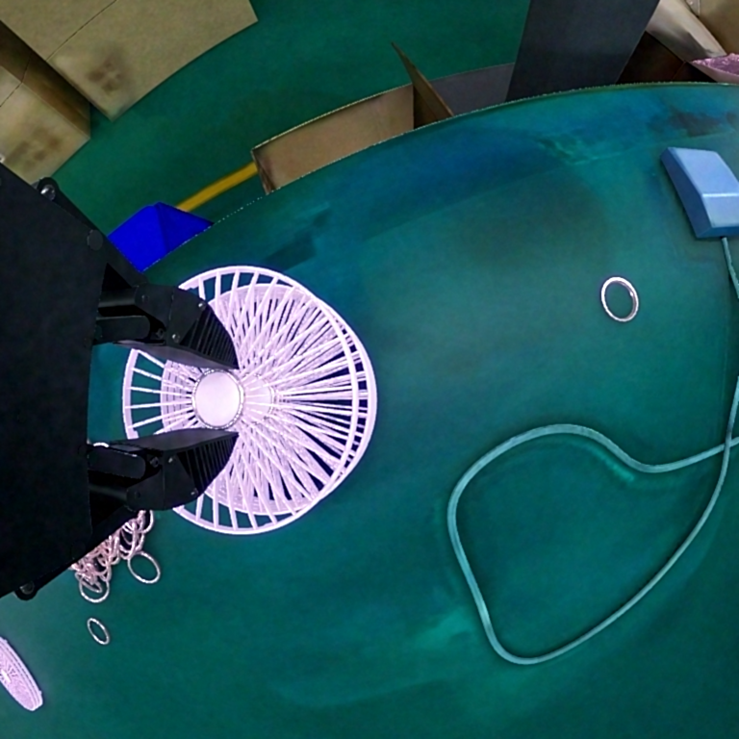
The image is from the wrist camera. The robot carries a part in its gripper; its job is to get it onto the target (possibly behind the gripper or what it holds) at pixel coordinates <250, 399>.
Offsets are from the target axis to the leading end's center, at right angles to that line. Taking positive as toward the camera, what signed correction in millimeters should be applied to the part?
+2.9 mm
